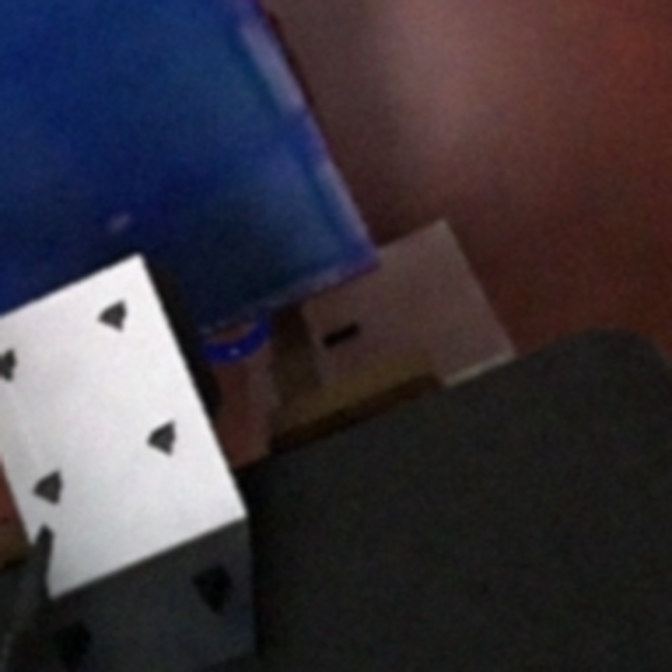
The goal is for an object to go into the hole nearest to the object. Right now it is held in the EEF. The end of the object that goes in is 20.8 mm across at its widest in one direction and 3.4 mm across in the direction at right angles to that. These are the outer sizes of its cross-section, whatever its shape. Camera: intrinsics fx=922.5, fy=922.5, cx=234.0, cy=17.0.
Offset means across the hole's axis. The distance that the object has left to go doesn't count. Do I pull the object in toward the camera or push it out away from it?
Push it out away from the camera, 9.8 mm.

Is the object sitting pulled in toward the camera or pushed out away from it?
Pulled in toward the camera, 9.8 mm.

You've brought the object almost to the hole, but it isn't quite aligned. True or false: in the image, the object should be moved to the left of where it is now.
False

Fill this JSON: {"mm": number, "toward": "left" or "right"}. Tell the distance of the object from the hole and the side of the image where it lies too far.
{"mm": 14.5, "toward": "left"}

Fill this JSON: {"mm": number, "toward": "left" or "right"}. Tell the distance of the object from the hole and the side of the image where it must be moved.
{"mm": 14.5, "toward": "right"}

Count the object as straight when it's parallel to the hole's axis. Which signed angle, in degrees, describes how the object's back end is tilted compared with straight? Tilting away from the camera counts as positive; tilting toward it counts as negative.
-15°
